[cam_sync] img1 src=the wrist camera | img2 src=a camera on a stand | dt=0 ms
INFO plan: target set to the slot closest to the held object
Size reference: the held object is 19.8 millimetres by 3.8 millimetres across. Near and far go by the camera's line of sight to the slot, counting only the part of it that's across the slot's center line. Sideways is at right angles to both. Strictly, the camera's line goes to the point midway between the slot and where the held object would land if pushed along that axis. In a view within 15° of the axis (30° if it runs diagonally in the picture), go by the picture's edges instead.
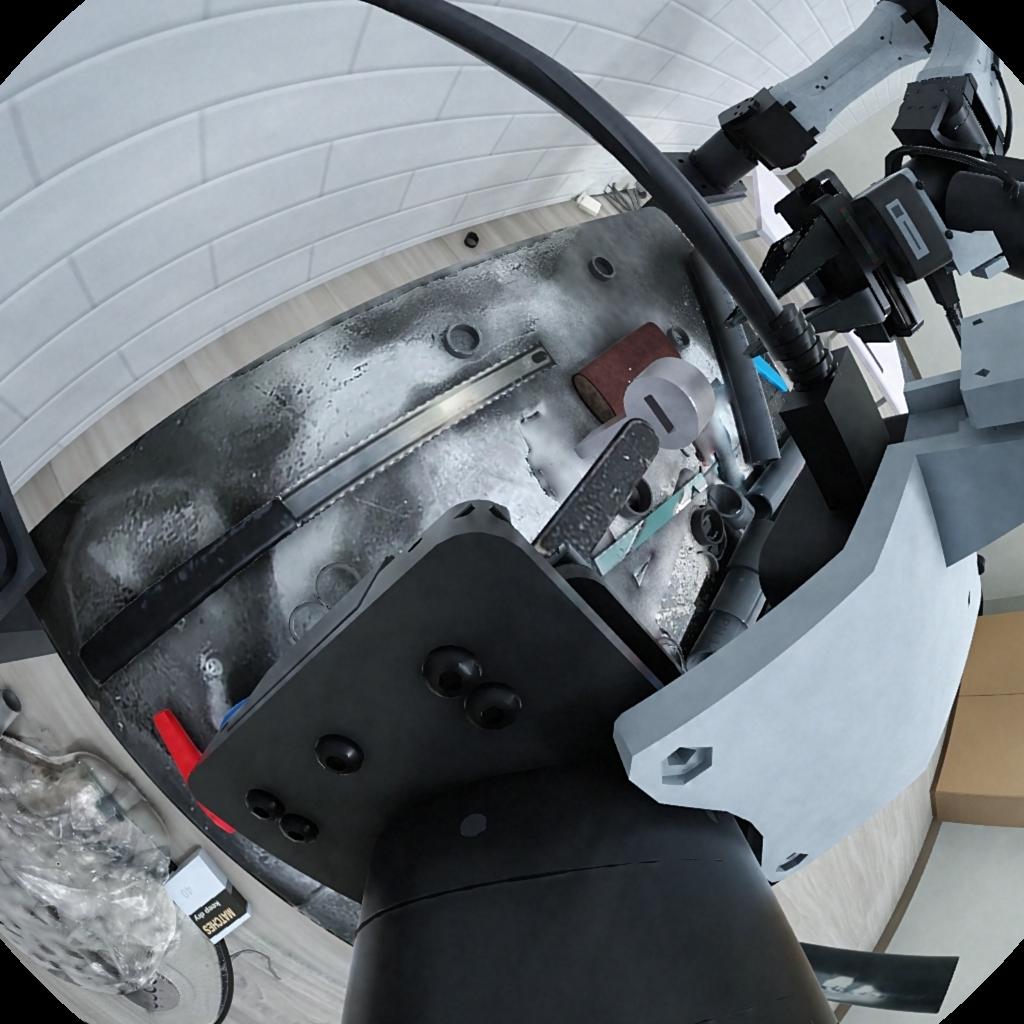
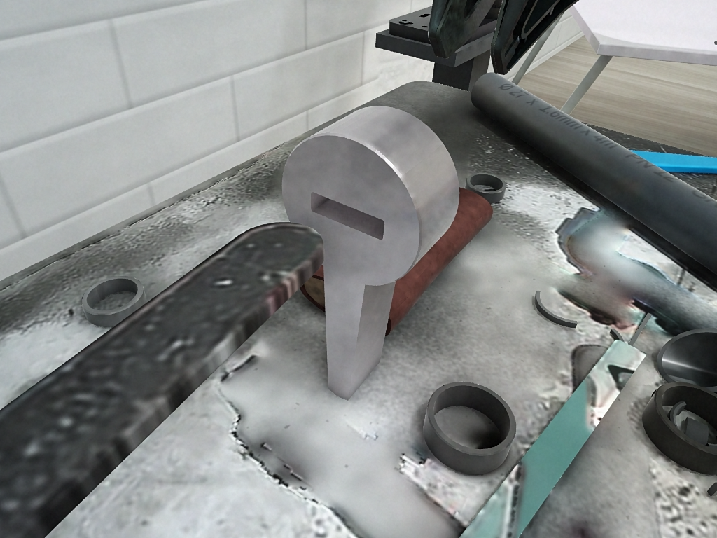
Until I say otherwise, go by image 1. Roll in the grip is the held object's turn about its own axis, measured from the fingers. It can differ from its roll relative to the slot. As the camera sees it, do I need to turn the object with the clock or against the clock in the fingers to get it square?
with
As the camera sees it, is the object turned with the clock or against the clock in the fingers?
against
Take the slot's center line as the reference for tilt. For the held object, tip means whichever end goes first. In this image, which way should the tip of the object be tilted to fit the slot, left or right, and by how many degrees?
Right, 5 degrees
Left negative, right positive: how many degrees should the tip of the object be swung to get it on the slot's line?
5°
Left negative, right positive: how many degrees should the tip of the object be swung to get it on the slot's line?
5°
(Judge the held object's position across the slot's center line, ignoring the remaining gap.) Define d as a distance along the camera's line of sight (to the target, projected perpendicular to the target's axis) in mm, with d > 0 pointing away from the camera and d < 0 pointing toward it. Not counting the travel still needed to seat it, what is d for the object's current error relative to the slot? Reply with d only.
-4.1
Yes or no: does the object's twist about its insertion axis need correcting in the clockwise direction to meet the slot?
Yes
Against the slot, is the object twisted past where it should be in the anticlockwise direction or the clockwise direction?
anticlockwise
